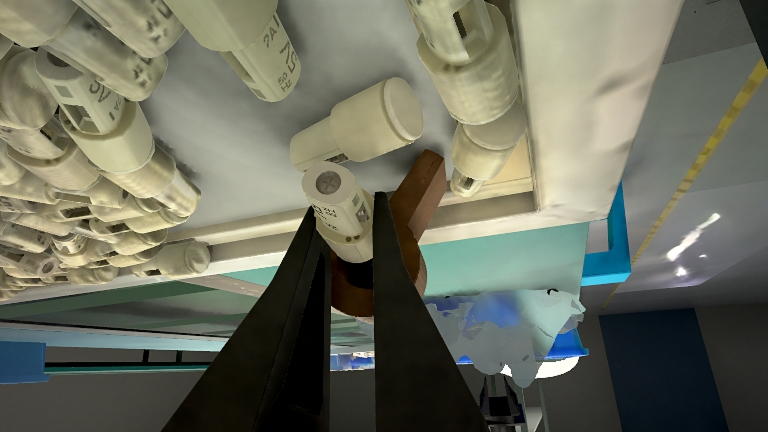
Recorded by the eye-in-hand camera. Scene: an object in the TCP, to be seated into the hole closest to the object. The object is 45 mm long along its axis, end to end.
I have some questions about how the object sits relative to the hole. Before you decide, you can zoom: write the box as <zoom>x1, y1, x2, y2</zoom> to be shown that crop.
<zoom>280, 150, 440, 310</zoom>
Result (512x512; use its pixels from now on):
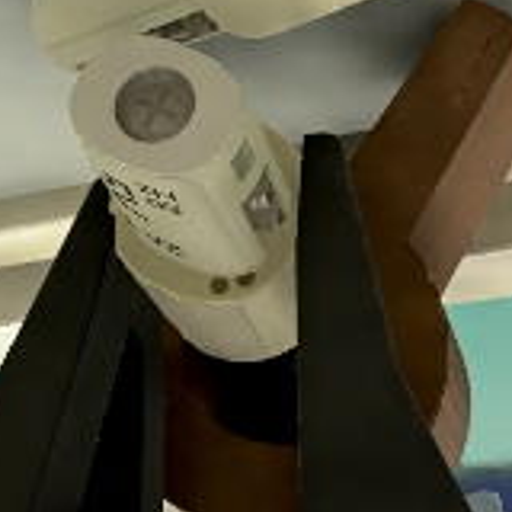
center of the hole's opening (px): (271, 353)
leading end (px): (249, 279)
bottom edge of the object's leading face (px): (247, 363)
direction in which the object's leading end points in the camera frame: [0.11, 0.36, 0.93]
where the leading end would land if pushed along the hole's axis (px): (270, 305)
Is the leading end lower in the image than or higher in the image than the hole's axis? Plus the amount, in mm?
higher, 5.8 mm
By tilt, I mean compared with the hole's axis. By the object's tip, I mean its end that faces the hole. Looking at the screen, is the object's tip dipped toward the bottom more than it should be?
Yes
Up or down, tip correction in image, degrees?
Up 2°
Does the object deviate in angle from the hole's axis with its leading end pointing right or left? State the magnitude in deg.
left, 4°
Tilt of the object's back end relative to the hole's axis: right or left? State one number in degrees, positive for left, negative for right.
-4
